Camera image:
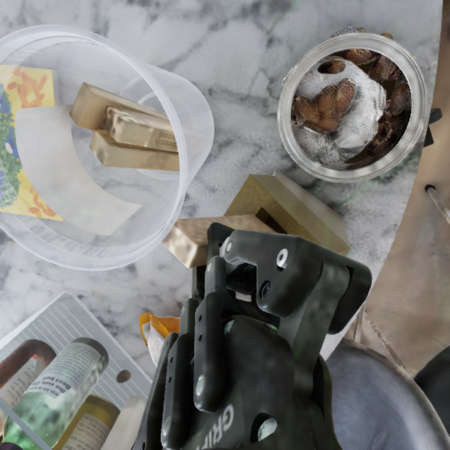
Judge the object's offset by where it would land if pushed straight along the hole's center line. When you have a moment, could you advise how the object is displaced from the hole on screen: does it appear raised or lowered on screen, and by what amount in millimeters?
Lowered, 1.8 mm

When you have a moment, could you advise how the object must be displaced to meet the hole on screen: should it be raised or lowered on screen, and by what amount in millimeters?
Raised, 1.8 mm

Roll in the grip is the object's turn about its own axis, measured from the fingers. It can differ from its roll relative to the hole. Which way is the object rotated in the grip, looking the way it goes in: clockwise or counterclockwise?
counterclockwise

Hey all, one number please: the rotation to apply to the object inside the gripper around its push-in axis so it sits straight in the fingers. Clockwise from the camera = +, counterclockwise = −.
8°

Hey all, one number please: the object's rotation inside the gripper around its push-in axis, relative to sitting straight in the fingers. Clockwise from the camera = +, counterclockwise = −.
-8°

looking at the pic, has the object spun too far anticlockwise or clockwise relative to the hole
anticlockwise

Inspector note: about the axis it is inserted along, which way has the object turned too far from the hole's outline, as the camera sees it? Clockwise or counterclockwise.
counterclockwise

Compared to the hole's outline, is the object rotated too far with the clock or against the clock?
against

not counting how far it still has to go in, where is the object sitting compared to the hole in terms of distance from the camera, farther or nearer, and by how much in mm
farther, 2.3 mm

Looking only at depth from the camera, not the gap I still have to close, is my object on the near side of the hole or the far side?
It's on the far side.
